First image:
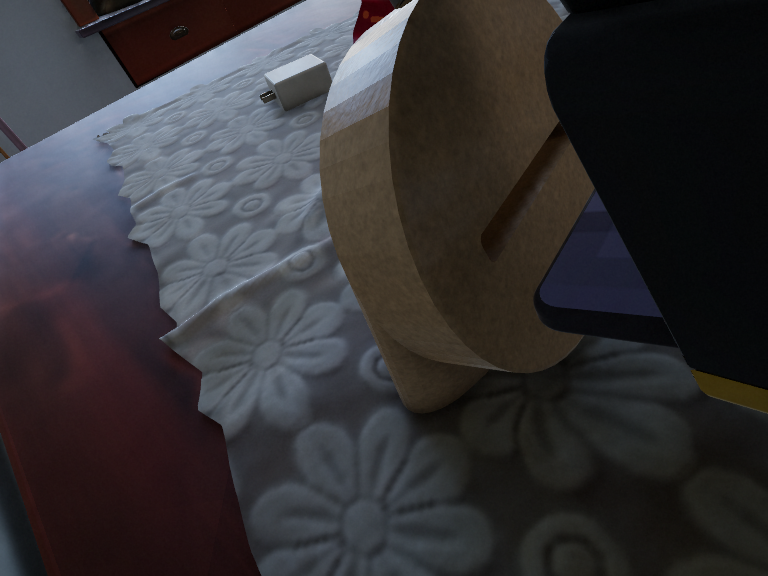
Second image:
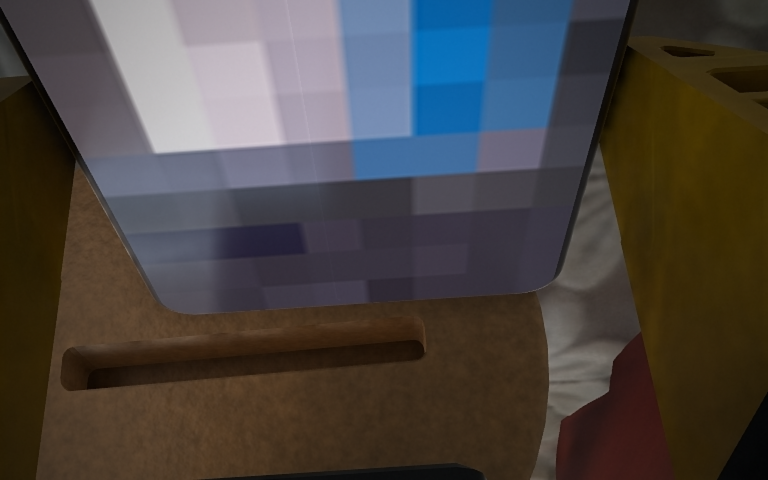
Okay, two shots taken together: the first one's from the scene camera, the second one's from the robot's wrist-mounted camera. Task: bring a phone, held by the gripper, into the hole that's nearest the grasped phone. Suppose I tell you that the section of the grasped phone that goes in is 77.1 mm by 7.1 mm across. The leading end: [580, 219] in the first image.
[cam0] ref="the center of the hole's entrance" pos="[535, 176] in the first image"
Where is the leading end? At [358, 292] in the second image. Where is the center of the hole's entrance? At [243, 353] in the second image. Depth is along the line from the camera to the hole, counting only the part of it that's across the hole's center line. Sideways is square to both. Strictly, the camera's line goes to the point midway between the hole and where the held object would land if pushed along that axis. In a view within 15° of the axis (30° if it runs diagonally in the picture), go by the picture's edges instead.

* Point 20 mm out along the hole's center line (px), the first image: [595, 162]
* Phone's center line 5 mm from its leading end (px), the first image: [600, 218]
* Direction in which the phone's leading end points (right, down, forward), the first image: [-0.69, -0.07, 0.72]
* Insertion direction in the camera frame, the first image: [-0.65, 0.02, 0.76]
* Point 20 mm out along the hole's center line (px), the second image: [223, 320]
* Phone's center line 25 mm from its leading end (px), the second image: [349, 222]
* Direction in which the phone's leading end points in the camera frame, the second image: [0.03, 0.54, 0.84]
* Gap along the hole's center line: 23.5 mm
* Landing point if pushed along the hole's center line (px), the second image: [365, 334]
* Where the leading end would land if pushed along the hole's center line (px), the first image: [506, 229]
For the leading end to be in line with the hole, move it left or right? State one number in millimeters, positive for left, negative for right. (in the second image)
26.5
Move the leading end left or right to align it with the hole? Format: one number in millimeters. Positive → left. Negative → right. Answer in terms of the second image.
26.5
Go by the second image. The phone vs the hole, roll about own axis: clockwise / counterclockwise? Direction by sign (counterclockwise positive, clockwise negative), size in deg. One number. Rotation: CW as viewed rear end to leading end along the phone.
-1
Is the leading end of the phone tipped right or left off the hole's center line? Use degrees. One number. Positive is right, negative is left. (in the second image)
-3
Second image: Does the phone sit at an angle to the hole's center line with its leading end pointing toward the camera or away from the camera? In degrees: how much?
5 deg toward
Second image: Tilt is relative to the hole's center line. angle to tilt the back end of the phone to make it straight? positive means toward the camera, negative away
+5°
